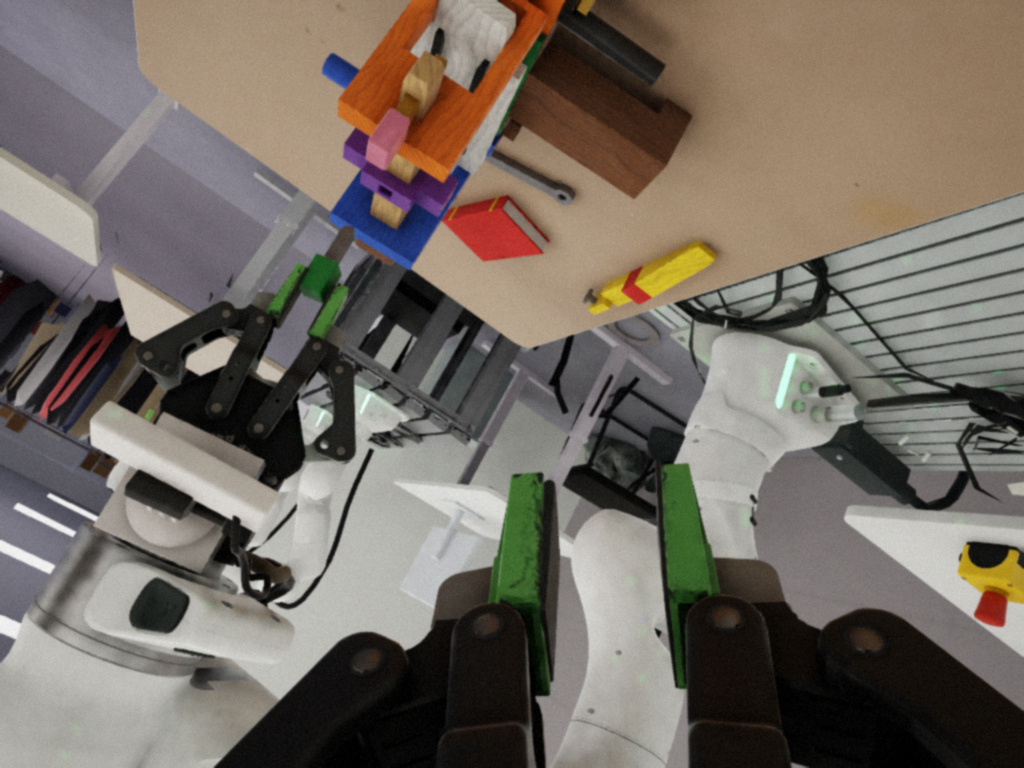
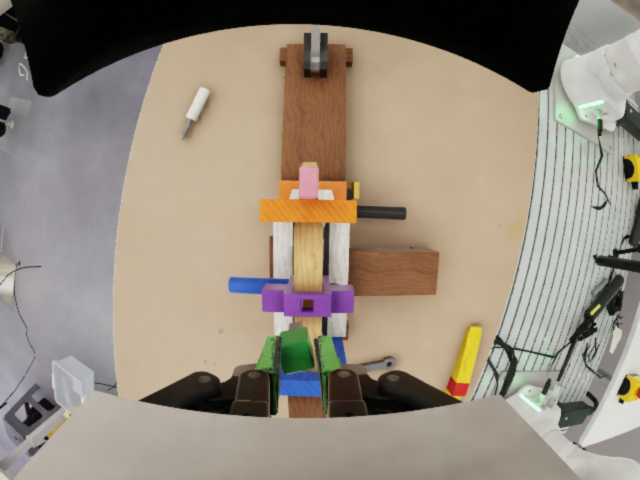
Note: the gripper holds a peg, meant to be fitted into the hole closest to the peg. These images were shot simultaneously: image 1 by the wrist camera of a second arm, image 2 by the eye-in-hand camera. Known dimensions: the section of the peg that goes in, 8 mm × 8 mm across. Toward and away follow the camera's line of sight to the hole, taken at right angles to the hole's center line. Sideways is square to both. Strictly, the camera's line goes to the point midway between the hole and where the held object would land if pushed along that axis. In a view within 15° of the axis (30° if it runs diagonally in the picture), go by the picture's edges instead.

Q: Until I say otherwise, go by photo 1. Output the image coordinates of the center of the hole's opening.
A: (385,191)
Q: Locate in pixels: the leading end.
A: (351,228)
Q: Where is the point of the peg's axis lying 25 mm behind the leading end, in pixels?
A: (332,259)
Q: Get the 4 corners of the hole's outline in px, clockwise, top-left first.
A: (379,184), (392,192), (390,199), (378,191)
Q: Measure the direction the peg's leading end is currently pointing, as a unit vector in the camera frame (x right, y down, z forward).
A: [0.39, -0.85, 0.35]
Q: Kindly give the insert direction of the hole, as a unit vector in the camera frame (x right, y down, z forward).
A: [0.45, -0.84, 0.31]
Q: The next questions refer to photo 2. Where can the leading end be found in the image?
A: (297,325)
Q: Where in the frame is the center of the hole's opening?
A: (307,305)
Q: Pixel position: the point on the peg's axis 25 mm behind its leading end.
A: (296,339)
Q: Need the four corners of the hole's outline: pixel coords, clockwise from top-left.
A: (301,299), (313,299), (313,311), (301,311)
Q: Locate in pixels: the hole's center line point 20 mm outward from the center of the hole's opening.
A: (306,314)
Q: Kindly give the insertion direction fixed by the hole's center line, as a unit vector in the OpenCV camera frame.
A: [0.00, -0.10, 1.00]
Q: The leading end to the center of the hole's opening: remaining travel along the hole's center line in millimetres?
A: 32.4 mm
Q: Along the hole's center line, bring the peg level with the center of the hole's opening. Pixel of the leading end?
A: (300,309)
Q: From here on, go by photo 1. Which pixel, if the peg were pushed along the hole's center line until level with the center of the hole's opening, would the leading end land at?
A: (377,189)
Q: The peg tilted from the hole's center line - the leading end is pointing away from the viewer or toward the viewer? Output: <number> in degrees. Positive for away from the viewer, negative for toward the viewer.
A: 4
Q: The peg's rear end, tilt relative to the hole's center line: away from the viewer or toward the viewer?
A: toward
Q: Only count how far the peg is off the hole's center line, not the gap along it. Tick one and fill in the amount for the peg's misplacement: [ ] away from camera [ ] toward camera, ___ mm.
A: Away from camera, 3.9 mm
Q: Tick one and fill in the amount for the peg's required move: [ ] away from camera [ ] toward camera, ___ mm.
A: Toward camera, 3.9 mm
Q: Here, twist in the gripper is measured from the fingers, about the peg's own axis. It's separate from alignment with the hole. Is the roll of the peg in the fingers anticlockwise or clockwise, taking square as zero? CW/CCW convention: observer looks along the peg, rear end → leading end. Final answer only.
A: anticlockwise
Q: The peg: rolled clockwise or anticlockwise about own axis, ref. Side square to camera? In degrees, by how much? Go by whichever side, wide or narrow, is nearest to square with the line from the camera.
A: Hard to tell from this view: probably between 13 degrees anticlockwise and 48 degrees anticlockwise. I'd look again from closer, or from another side.
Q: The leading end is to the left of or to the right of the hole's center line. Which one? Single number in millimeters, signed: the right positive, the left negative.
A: -4.8
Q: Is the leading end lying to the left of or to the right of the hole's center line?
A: left
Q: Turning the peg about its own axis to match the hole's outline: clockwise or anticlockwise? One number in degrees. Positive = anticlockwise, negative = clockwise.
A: -14
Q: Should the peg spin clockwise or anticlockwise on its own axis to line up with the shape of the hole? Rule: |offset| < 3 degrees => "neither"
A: clockwise
